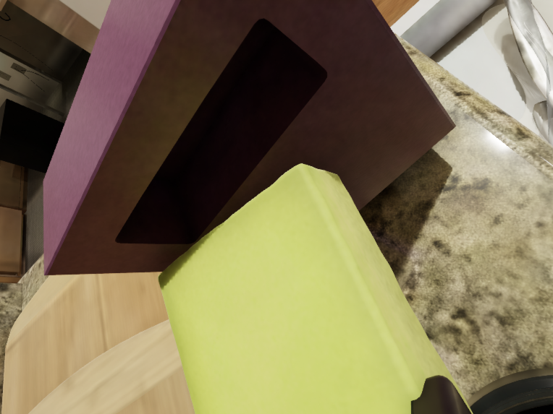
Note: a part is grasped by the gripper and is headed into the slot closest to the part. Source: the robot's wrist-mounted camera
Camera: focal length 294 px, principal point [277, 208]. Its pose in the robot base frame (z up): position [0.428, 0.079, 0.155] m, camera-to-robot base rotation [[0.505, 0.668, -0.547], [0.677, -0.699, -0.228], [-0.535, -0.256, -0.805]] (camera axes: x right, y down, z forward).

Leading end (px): [237, 226]
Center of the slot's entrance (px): [213, 165]
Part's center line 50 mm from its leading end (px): [301, 392]
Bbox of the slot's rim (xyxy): [112, 9, 332, 245]
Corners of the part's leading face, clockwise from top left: [156, 272], [294, 156], [335, 170], [204, 266]
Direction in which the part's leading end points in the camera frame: [-0.38, -0.85, 0.35]
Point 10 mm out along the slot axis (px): [224, 191]
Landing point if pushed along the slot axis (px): [228, 205]
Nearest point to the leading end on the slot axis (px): [223, 188]

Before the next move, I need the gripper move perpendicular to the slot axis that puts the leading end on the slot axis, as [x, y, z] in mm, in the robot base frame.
[1.4, 10.8, 17.4]

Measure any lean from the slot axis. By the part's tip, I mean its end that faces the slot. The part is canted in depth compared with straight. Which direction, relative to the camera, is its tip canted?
Toward the camera

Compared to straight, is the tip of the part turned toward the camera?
Yes

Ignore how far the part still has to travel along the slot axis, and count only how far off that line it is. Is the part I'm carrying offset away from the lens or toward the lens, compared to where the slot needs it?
It's offset away from the lens.

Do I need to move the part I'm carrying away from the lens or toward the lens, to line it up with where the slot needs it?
I need to move it toward the lens.

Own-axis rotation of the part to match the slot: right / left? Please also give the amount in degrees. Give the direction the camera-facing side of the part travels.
Left, 1°

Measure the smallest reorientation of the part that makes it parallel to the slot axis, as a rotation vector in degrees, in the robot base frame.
[-1, -8, 8]
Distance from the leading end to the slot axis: 20.5 mm
